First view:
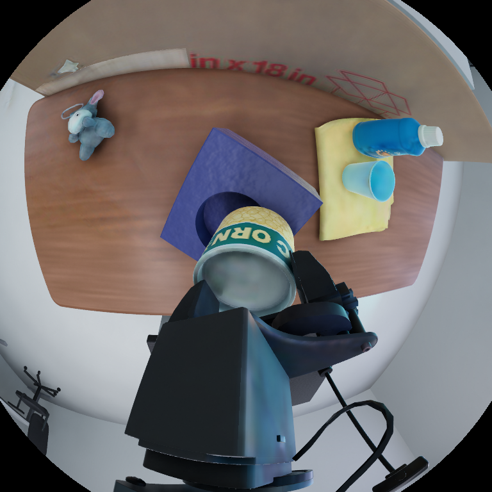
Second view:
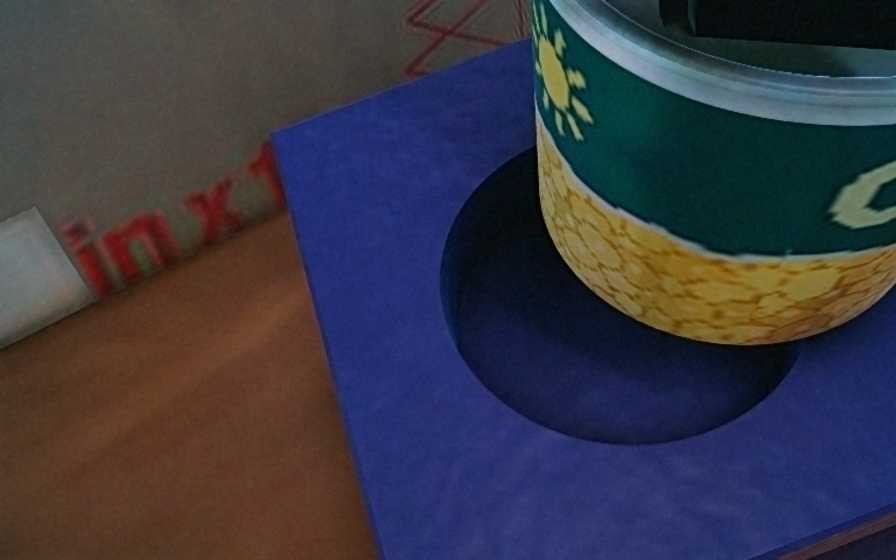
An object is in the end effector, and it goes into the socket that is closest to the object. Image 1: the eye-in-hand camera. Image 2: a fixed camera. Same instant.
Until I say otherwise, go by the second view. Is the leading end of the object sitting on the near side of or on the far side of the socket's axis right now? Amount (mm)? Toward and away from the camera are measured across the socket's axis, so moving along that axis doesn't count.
17 mm to the far side
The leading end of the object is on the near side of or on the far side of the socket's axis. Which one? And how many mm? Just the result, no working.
17 mm to the far side
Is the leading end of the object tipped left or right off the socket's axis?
Left
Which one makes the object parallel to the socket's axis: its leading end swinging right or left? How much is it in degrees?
2° right
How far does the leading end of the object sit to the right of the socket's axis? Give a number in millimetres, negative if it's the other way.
+15
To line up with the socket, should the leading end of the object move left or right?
Left
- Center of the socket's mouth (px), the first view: (231, 229)
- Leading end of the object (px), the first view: (255, 241)
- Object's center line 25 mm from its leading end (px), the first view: (250, 259)
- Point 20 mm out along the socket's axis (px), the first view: (225, 240)
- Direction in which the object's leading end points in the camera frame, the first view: [0.16, -0.54, 0.83]
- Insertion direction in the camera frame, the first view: [0.17, -0.51, 0.84]
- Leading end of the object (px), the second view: (719, 183)
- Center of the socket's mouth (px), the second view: (617, 266)
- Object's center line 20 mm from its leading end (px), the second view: (743, 106)
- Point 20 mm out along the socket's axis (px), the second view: (622, 202)
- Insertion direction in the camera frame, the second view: [0.17, 0.49, 0.85]
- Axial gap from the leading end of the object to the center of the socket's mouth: 6 mm
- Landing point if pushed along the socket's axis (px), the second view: (714, 201)
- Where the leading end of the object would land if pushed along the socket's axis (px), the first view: (255, 238)
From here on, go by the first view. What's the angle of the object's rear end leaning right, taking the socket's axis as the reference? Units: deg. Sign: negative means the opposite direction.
+1
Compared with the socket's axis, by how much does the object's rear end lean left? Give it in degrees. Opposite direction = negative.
-1
